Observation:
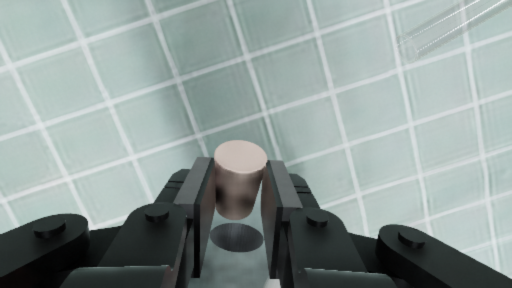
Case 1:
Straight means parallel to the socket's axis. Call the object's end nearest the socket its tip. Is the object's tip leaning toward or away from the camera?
It's leaning away from the camera.
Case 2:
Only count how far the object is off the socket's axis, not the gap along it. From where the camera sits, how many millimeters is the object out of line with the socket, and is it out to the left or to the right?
3 mm, to the left
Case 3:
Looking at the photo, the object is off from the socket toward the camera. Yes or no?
No
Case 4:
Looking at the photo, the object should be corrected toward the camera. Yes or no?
Yes
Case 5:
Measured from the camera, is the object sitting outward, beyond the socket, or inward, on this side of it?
Outward
